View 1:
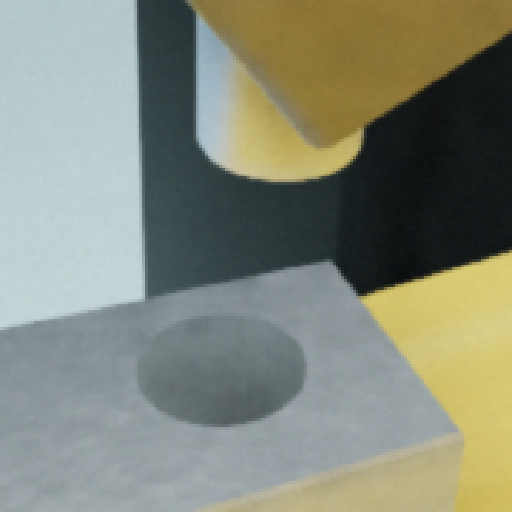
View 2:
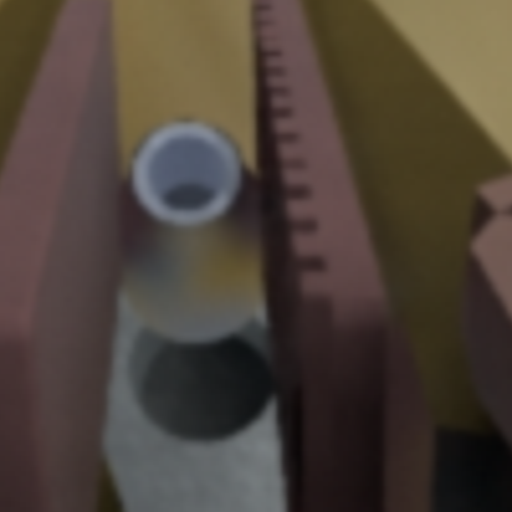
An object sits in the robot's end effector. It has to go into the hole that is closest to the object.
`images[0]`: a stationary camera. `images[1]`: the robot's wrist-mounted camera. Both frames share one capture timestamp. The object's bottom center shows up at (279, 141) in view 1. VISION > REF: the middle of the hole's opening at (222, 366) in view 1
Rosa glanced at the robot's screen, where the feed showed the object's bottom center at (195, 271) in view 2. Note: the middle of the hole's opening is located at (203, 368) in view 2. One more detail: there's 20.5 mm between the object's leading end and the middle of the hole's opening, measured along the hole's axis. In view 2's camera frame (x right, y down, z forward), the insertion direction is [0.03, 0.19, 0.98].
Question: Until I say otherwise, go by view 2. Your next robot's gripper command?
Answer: Move the object 3.9 mm down in the image. Then slide it straight in.
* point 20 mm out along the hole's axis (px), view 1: (224, 146)
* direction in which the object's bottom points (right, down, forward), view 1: [-0.07, 0.88, 0.47]
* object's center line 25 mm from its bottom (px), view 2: (186, 172)
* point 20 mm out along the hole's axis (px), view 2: (194, 321)
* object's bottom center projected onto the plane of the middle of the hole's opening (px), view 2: (204, 325)
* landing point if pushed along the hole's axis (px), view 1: (271, 365)
